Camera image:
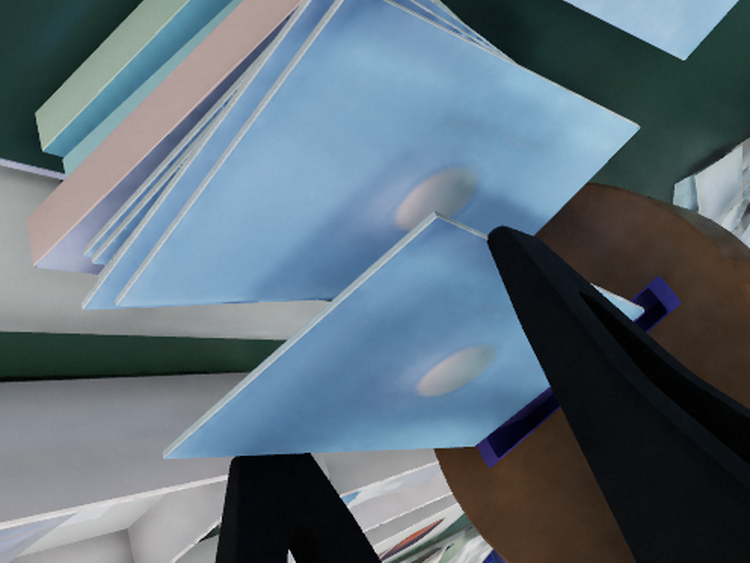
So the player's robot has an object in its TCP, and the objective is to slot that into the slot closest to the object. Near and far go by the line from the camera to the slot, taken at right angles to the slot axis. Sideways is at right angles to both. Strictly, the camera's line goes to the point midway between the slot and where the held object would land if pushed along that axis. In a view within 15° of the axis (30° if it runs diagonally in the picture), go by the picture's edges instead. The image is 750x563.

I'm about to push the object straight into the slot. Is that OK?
Not yet. Tilt the object's rear end 9.5° down in the image and 4.8° farther from the camera, pivoting on its leading end. Then slide it straight in.
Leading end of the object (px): (555, 378)
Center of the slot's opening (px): (570, 376)
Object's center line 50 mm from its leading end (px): (439, 361)
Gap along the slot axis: 6.7 mm
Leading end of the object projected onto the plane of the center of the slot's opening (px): (567, 375)
